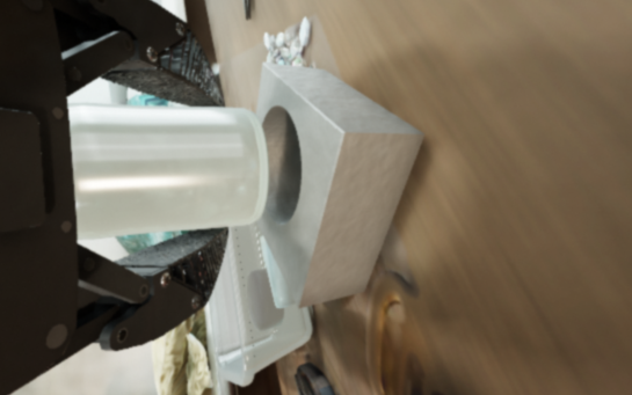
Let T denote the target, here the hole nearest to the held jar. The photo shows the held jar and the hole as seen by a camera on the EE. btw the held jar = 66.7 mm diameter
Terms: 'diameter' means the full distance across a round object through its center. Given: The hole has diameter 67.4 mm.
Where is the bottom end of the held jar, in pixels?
(256,166)
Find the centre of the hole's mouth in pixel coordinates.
(276,165)
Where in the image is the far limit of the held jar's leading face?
(244,167)
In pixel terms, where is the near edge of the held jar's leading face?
(270,166)
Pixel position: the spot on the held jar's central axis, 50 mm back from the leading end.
(161,169)
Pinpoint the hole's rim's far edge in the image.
(257,166)
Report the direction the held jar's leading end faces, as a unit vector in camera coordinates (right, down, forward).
[0.90, -0.05, 0.43]
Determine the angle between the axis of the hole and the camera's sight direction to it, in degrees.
69°
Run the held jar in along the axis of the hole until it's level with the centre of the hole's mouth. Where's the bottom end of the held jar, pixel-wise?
(270,166)
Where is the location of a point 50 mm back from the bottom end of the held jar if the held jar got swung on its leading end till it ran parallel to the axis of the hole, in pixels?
(161,169)
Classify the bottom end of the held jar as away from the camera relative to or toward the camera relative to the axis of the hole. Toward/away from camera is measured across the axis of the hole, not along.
away
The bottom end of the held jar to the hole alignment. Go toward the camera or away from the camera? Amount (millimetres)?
toward, 10 mm
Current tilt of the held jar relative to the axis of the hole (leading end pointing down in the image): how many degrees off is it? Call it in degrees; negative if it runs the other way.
0
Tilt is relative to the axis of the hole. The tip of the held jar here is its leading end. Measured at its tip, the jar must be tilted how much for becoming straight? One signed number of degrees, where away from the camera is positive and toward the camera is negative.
+4°
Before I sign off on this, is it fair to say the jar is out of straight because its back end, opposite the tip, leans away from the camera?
Yes
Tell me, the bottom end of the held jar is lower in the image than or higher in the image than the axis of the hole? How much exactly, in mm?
0 mm
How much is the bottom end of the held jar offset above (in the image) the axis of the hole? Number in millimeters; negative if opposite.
0
